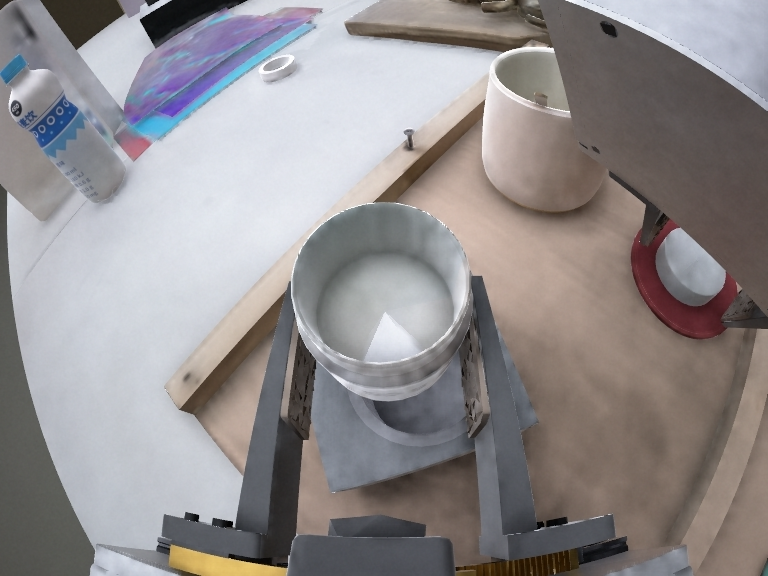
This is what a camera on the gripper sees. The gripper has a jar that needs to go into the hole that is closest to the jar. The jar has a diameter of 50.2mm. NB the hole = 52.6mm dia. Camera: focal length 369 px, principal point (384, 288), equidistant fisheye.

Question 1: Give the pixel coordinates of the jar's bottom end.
(388, 334)

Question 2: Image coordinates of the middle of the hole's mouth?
(420, 369)

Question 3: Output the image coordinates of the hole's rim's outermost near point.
(443, 430)

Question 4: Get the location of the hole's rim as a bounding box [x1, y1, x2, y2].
[357, 310, 485, 434]

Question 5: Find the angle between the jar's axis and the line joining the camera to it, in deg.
17°

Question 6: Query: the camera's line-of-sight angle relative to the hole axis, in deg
16°

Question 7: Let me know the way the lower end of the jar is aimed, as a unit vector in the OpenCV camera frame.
[0.05, 0.40, 0.92]

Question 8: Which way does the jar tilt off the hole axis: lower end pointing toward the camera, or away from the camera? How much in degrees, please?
Away, 7°

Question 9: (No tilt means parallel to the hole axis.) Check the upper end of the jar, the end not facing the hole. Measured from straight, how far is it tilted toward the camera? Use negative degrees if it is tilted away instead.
7°

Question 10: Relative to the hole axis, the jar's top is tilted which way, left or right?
Right

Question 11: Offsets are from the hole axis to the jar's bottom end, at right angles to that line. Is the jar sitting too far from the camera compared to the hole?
Yes

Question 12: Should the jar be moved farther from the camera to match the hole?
No
